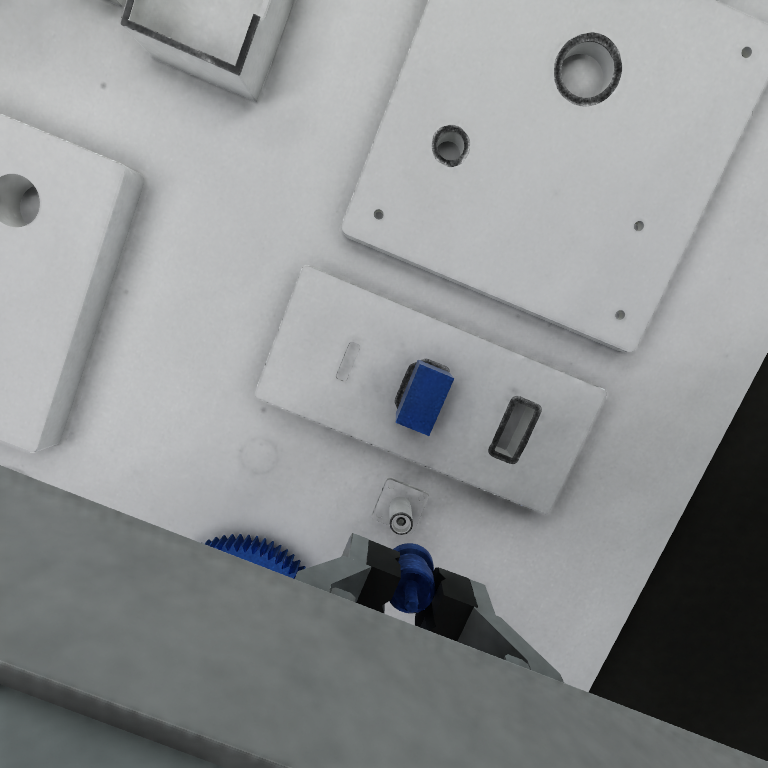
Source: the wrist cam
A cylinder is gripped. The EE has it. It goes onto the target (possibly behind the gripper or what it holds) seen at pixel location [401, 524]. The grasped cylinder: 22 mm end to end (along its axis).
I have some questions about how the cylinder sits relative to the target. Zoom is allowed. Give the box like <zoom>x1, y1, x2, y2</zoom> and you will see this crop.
<zoom>350, 480, 490, 620</zoom>
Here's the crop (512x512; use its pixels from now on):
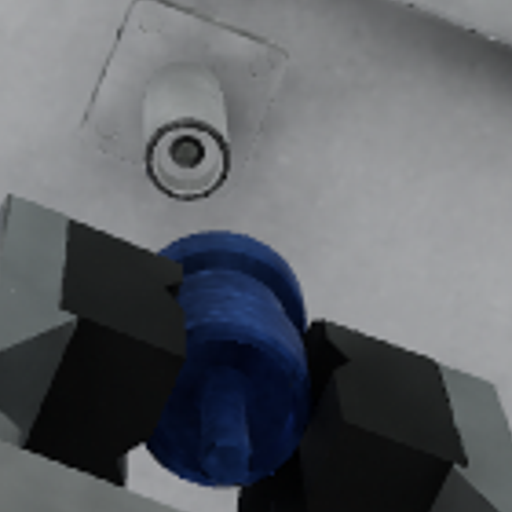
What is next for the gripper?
Shift the cylinder 1.8 mm left and 1.0 mm toward the camera. Then guide it straight on.
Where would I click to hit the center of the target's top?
[187, 161]
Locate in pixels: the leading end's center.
[216, 308]
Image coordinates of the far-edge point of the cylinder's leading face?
[221, 390]
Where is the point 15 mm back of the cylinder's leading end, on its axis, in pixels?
[223, 410]
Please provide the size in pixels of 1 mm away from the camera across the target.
9.8
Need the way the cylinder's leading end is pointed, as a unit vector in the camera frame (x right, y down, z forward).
[0.01, -0.15, 0.99]
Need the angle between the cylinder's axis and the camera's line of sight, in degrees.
28.4
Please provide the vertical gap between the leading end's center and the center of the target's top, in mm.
26.4
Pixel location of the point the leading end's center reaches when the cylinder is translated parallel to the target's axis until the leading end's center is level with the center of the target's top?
[206, 170]
